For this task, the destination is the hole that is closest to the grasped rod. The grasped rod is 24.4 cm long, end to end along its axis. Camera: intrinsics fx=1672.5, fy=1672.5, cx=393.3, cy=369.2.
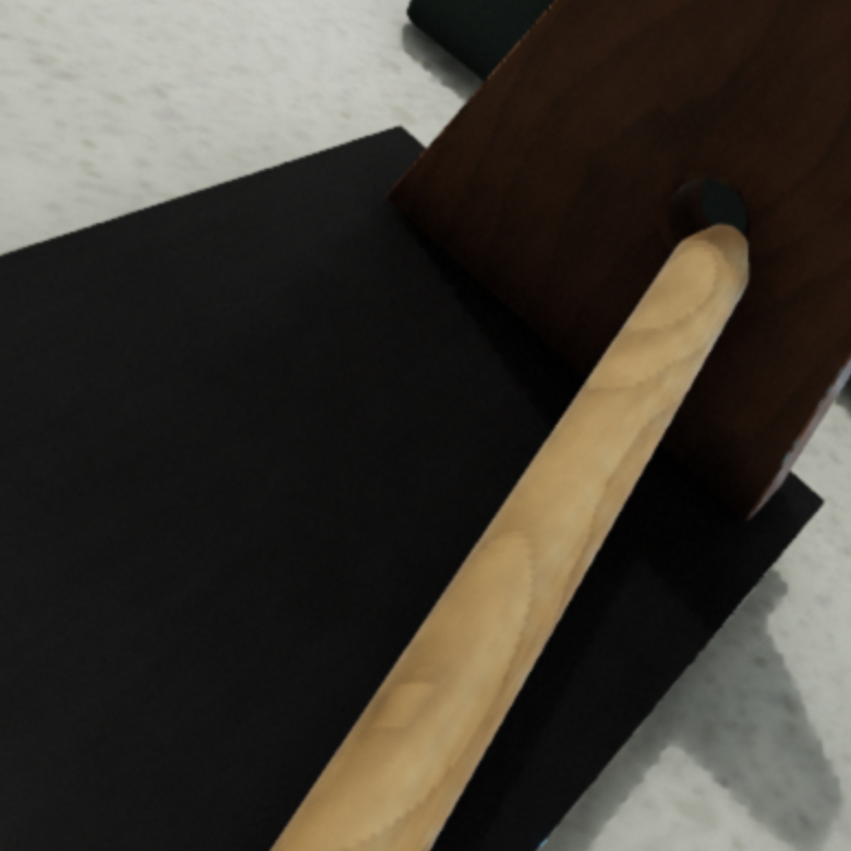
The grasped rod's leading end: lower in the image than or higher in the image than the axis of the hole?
Lower

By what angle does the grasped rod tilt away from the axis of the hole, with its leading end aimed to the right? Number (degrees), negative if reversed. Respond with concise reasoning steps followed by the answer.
Leading end at (723, 246)
50 mm back along its center line: (571, 493)
If it were straight, that would be at (509, 388)
The difference has a component of 60.6 px to the right
At about 11.73 px/mm, that's 60.6 / 11.73 = 5.2 mm
Its rear end leans asin(5.2 / 50) = 6° that way, so its leading end points to the left
Answer: -6

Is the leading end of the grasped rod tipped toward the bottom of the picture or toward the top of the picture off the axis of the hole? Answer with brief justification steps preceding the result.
Leading end at (723, 246)
50 mm back along its center line: (571, 493)
If it were straight, that would be at (509, 388)
The difference has a component of 97.9 px toward the bottom of the picture
At about 11.8 px/mm, that's 97.9 / 11.8 = 8.3 mm
Its rear end leans asin(8.3 / 50) = 10° that way, so its leading end points toward the top of the picture
Answer: Up

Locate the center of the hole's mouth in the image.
(704, 220)

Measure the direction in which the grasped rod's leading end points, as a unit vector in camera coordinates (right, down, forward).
[0.40, -0.45, 0.80]

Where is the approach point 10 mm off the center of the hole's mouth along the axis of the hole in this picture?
(670, 240)

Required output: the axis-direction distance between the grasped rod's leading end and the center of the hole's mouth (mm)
3.9 mm

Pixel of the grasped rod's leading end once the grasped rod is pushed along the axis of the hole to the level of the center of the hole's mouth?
(736, 238)
